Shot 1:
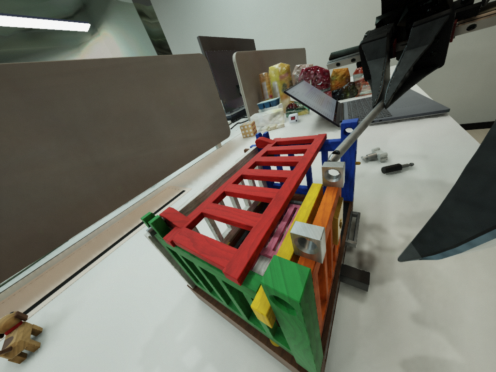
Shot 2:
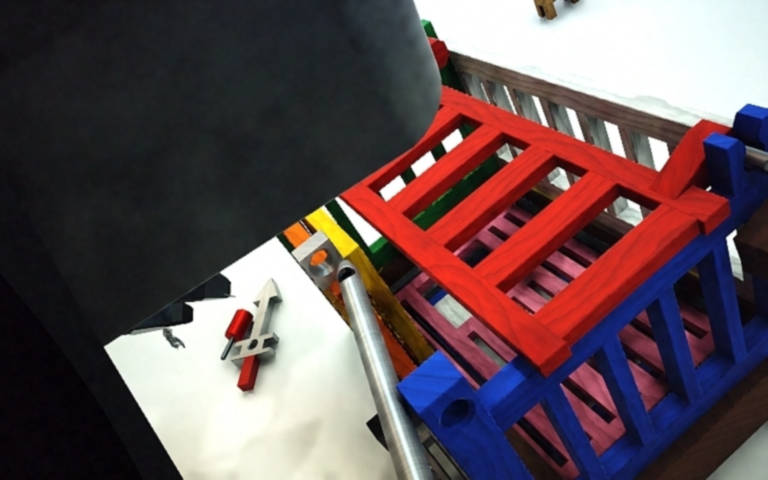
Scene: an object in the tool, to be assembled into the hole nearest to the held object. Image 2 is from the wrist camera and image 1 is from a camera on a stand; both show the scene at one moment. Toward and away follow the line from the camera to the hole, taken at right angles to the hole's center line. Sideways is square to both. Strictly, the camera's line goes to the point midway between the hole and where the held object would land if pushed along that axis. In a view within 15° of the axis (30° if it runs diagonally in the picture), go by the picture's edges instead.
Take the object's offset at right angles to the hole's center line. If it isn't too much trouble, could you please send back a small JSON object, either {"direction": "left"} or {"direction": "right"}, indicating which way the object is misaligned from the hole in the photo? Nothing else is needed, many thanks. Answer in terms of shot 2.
{"direction": "right"}
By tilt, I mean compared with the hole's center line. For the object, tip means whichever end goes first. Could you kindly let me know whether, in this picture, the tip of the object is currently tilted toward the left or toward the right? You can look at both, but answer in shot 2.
The tip is tilted toward the right.
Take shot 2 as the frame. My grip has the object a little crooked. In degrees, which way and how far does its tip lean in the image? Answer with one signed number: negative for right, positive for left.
-13.7°
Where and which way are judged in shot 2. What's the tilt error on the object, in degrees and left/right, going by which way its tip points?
13.7° right
